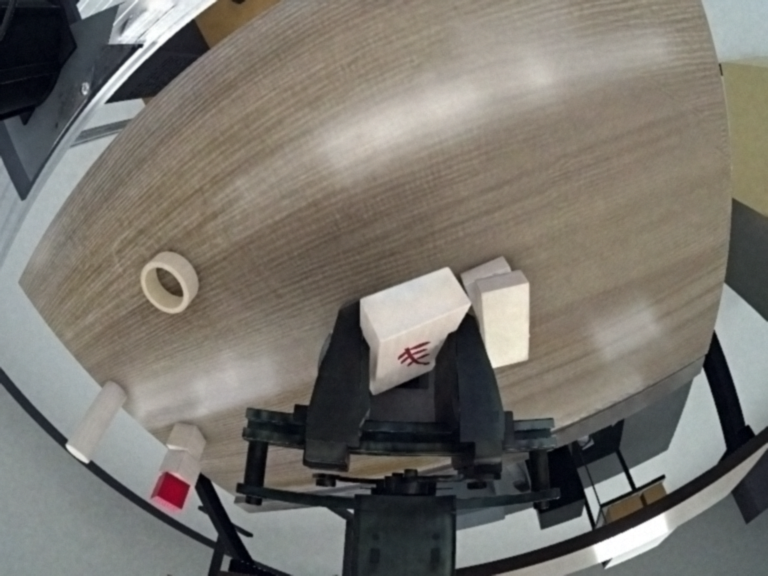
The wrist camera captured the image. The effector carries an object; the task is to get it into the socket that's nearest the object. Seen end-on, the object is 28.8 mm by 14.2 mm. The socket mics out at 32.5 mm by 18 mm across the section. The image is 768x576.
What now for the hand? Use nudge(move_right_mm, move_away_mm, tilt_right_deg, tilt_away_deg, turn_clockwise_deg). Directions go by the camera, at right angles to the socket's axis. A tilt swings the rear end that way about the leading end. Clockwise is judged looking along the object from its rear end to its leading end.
nudge(-2.0, 0.3, 0, 1, 28)
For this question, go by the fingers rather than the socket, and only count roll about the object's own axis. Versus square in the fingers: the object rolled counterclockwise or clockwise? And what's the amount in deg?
27° counterclockwise
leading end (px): (396, 368)
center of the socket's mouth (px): (392, 368)
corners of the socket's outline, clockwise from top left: (356, 346), (428, 351), (428, 389), (353, 385)
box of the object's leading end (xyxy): [359, 342, 433, 396]
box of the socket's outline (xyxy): [353, 346, 428, 389]
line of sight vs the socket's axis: 19°
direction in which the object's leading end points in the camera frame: [-0.06, 0.52, 0.85]
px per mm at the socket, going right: 2.3
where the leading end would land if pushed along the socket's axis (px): (396, 369)
